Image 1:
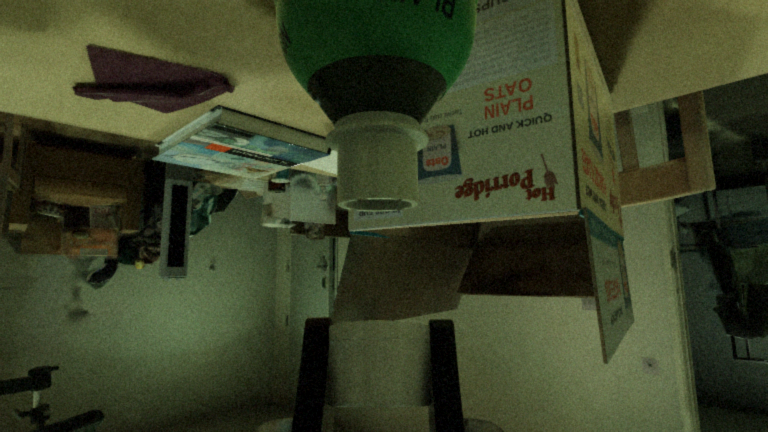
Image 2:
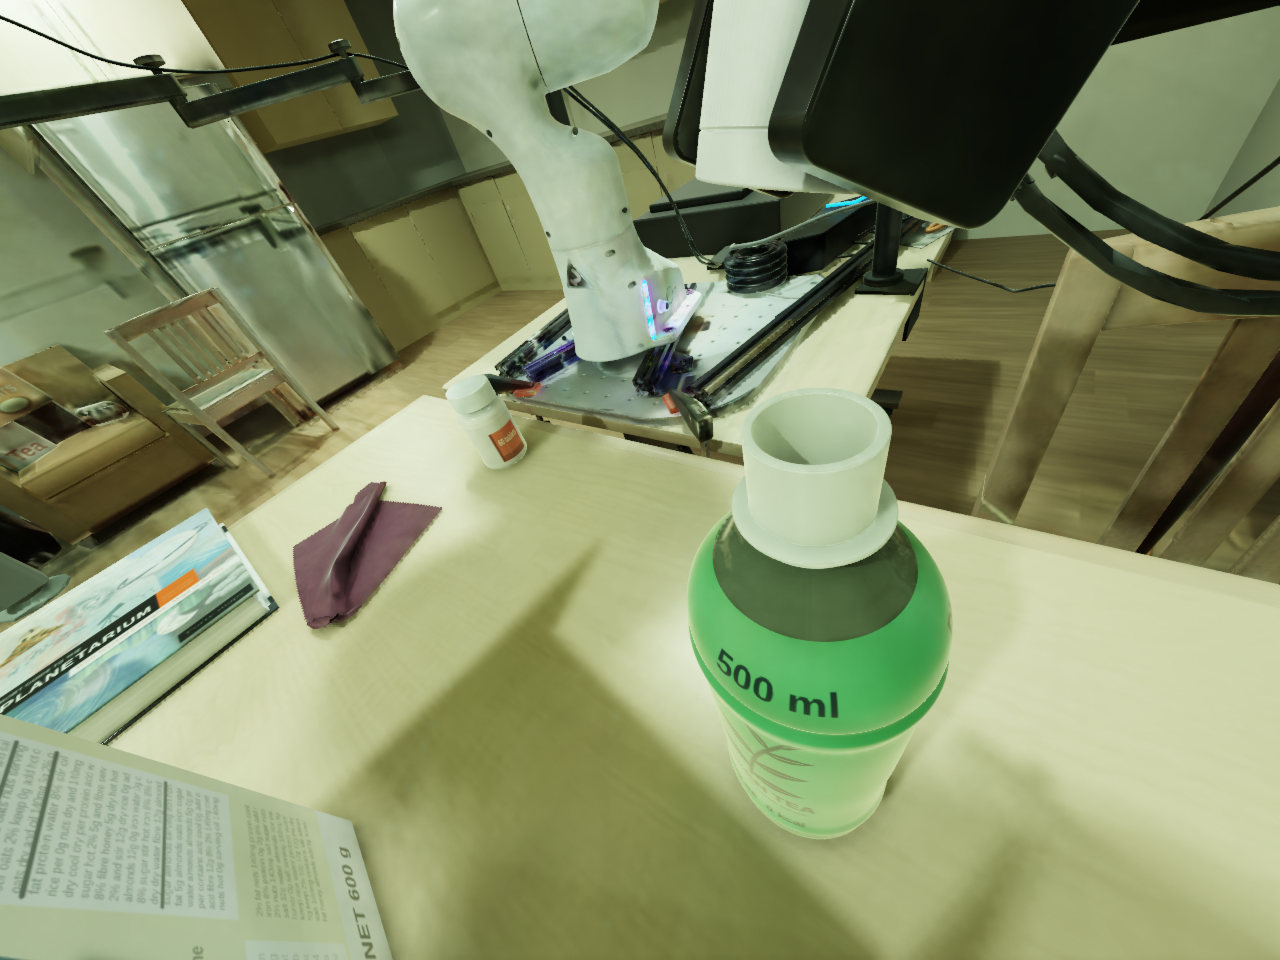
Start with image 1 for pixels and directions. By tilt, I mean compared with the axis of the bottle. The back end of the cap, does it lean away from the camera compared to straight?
No
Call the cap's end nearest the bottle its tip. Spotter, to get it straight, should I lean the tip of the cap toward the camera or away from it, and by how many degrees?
Toward the camera, 16°
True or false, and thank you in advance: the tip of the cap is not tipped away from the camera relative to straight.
False
